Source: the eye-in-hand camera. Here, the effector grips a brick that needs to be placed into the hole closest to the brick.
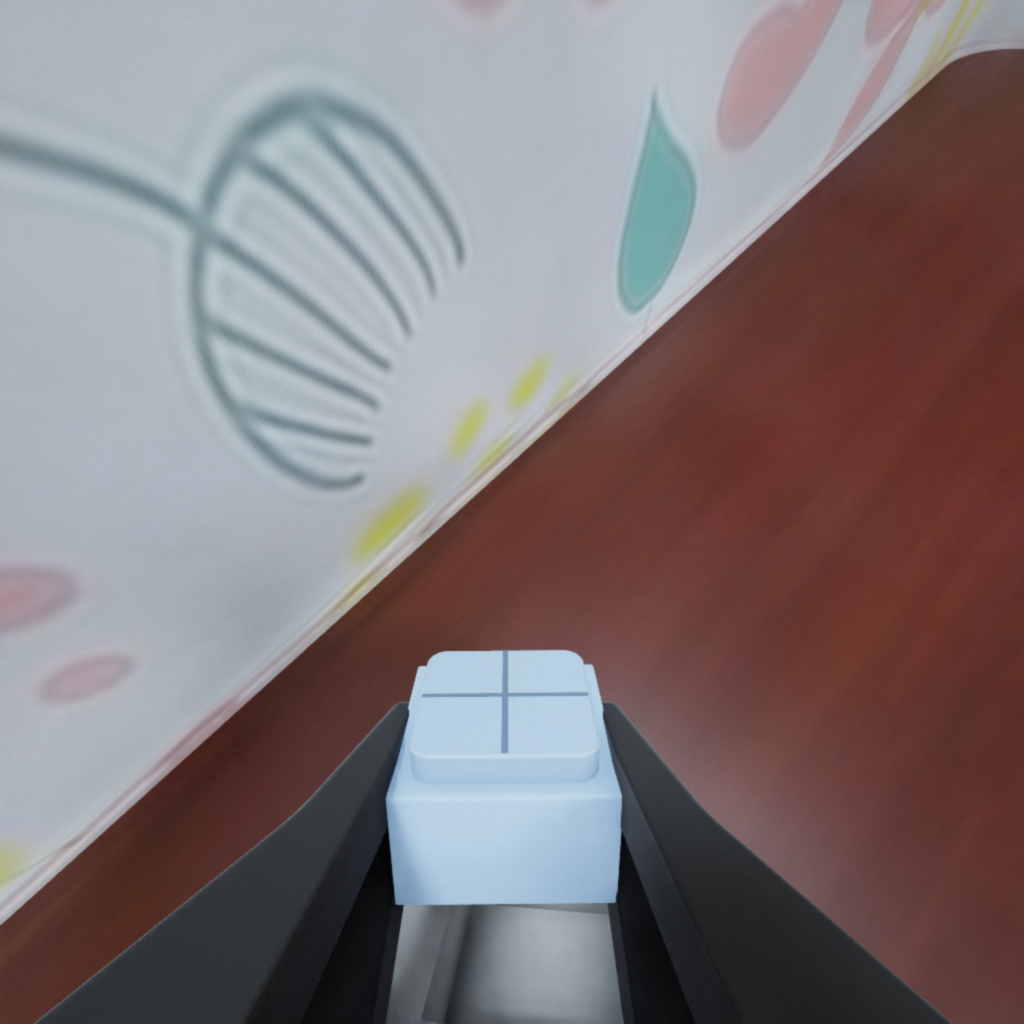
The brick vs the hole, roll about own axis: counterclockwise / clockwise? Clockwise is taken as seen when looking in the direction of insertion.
Counterclockwise

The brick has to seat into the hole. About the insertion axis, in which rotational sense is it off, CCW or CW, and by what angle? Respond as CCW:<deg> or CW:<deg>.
CCW:9

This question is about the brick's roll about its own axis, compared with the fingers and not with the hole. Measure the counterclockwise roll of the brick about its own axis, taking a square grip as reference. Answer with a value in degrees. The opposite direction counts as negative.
+1

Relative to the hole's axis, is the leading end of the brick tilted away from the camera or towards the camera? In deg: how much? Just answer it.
Away, 1°

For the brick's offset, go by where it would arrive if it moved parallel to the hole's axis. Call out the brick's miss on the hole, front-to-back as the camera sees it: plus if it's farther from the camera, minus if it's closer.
-2 mm

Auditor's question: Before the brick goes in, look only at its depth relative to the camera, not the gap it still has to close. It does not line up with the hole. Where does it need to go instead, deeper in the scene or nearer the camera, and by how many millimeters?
Deeper in the scene, 2 mm

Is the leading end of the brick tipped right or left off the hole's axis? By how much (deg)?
Left, 4°

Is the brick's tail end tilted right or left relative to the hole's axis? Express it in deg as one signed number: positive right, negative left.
+4

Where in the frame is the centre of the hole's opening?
(530, 933)

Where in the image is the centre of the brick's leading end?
(506, 816)

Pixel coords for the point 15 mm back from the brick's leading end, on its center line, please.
(505, 742)

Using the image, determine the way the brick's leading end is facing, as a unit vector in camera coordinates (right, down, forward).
[0.01, 0.95, 0.32]

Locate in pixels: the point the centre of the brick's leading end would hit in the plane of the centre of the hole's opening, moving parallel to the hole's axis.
(520, 944)

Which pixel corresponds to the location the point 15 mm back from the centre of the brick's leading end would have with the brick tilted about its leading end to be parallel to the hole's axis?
(498, 742)
